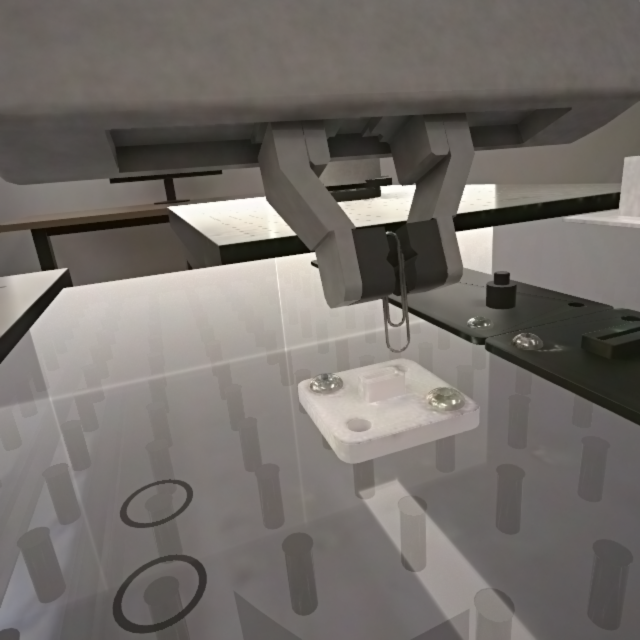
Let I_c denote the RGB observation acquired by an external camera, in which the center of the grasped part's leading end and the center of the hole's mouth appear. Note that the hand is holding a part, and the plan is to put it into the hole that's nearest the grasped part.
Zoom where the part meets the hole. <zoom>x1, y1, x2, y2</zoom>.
<zoom>310, 270, 460, 420</zoom>
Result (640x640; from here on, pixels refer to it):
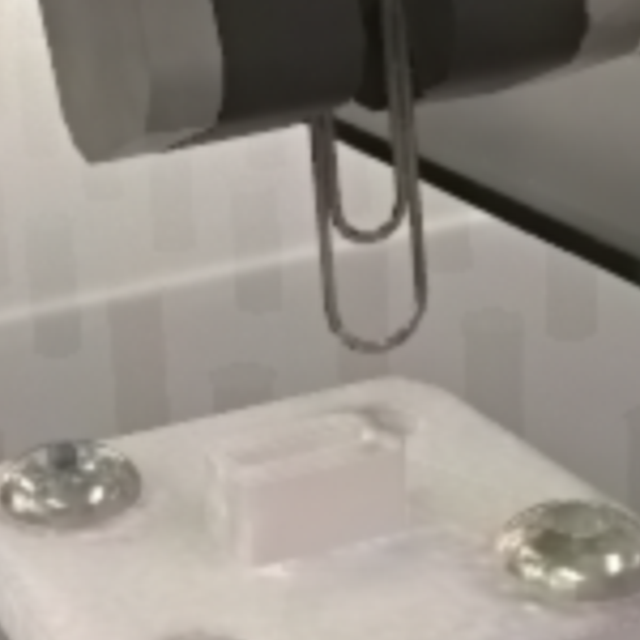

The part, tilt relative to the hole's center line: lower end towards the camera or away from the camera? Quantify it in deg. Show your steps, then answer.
If it were straight, the part would be seen about 67° from end-on
It's seen about 73° from end-on
Its rear end leans 73 - 67 = 6° away from the camera, so its lower end points towards the camera
Final answer: towards, 6°

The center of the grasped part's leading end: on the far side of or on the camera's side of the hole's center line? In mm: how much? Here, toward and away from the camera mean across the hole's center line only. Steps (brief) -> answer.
Lower end at (380, 353), hole at (303, 444)
Gap along the axis ≈ 4.0 mm
Pushed straight in, it lands at (382, 407)
Its miss has a component of 34.7 px away from the camera
Scale that way ≈ 6.24 px/mm
Offset = 34.7 / 6.24 = 5.6 mm
Final answer: far side, 5.6 mm

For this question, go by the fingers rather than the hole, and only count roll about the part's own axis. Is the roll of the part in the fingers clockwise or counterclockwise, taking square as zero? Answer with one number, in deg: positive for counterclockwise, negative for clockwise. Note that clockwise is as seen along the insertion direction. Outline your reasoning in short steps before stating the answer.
Across its lower end, its midline runs from (342, 361) to (418, 345)
Square in the fingers, that would run from (342, 361) to (418, 345)
So it's rolled about 0°
Final answer: 0

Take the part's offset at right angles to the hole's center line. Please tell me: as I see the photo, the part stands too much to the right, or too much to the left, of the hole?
Too much to the right

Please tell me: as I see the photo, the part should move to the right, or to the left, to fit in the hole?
To the left

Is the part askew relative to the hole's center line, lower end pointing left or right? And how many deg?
right, 2°

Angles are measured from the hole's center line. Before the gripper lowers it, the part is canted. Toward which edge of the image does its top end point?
Left
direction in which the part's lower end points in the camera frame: [0.11, 0.97, 0.21]
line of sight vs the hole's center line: 65°
